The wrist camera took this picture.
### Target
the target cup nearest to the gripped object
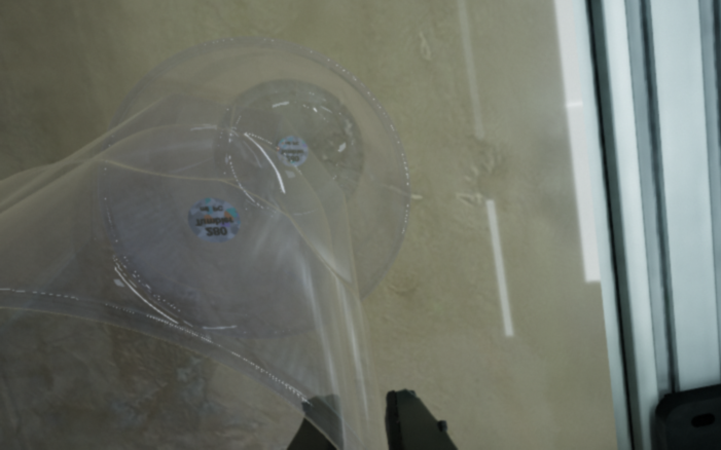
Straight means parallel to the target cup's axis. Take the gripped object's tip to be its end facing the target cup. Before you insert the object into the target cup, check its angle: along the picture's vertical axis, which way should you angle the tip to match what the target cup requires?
Down

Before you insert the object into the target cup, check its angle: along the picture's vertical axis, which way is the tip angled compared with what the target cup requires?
Up

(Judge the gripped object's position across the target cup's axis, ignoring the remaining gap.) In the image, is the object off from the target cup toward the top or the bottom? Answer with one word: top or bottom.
bottom

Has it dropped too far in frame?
Yes
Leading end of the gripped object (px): [216, 214]
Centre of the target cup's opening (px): [256, 196]
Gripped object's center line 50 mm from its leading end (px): [156, 350]
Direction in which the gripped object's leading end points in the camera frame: [-0.04, -0.46, 0.89]
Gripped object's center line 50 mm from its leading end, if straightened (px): [148, 285]
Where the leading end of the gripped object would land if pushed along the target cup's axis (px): [226, 204]
